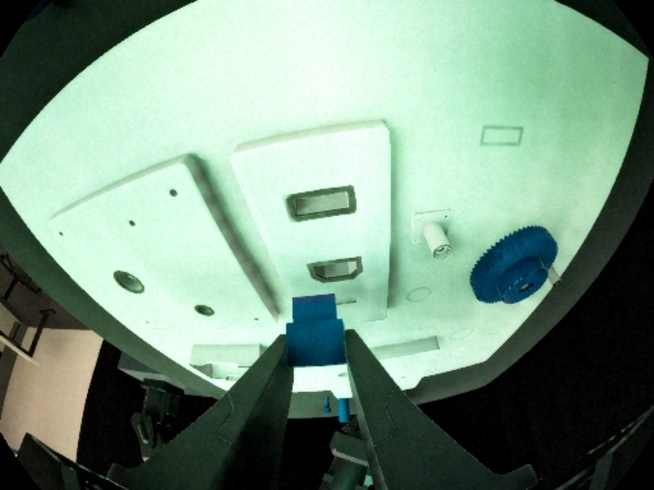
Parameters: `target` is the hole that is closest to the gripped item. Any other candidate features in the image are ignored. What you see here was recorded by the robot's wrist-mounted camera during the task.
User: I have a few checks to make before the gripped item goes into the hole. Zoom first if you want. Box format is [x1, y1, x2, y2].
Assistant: [230, 240, 390, 400]
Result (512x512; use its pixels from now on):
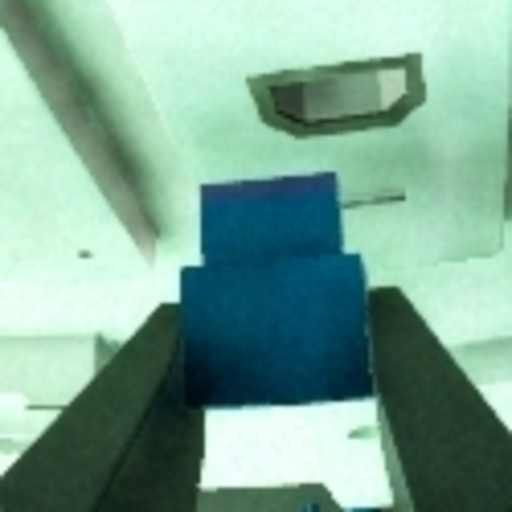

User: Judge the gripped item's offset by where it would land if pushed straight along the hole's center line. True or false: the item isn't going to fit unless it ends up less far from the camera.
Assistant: False

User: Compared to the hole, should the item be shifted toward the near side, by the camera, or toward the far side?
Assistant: Toward the far side, 4 mm.

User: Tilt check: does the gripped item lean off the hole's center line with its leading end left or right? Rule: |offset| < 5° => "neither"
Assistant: neither

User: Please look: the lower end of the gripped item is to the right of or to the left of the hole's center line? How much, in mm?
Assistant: Left, 9 mm

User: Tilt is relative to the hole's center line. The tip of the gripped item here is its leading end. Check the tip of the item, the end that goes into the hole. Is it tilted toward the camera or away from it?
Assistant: Toward the camera

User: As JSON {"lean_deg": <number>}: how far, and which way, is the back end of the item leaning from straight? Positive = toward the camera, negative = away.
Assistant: {"lean_deg": -16}

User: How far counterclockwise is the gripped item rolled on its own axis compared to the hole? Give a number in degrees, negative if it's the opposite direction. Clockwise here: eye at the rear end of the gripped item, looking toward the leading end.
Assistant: 1

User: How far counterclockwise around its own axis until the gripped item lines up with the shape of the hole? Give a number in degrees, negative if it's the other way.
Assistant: -1
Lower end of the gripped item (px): x=272, y=187
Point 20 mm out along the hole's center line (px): x=349, y=225
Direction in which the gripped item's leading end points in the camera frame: [-0.07, -0.87, 0.48]
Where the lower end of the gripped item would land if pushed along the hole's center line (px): x=270, y=87
